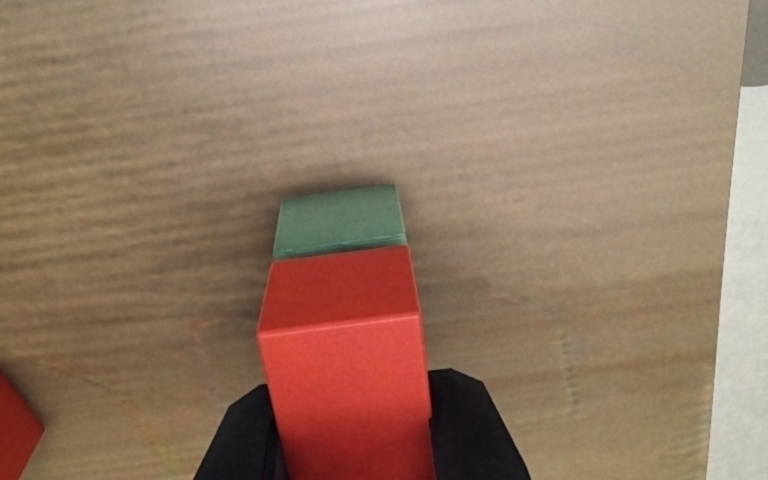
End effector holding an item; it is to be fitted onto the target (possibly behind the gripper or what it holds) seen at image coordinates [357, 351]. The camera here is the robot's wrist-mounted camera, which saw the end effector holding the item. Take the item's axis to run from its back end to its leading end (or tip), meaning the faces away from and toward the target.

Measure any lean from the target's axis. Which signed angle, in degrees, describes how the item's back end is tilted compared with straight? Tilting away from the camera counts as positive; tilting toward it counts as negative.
-2°
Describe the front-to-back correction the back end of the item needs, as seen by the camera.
Leaning away from the camera
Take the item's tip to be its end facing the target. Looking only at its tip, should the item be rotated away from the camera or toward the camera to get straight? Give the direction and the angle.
Toward the camera, 2°
